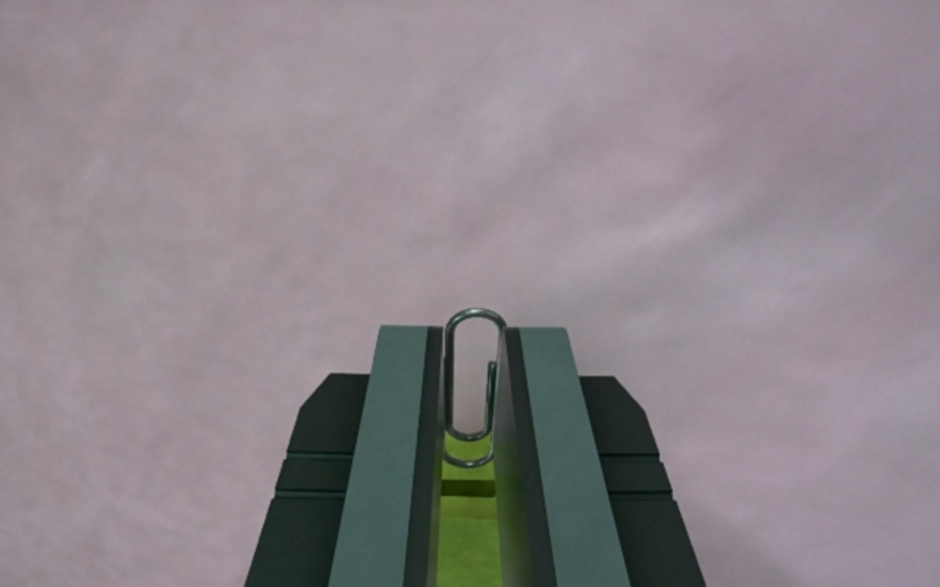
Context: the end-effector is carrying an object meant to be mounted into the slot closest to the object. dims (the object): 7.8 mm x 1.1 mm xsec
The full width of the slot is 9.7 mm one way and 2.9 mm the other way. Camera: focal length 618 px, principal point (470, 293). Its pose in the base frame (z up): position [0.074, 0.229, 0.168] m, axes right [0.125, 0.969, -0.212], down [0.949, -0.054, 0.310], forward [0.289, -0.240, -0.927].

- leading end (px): (466, 466)
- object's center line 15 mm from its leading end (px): (470, 393)
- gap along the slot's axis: 9 mm
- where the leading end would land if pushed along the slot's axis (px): (479, 504)
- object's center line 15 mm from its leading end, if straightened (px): (441, 393)

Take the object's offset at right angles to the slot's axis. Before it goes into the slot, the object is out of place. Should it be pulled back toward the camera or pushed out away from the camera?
Pushed out

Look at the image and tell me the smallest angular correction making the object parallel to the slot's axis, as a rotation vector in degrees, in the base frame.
[5, 1, 12]

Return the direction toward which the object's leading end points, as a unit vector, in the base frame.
[0.91, -0.22, -0.35]

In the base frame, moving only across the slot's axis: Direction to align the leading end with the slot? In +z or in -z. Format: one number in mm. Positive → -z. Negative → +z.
2

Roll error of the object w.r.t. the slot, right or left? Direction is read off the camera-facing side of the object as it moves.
right

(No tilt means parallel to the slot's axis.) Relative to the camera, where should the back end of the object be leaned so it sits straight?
Away from the camera

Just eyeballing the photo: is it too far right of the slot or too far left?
It's too far right.

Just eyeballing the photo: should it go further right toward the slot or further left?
It should go further left.

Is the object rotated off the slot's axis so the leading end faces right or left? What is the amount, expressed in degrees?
12° left
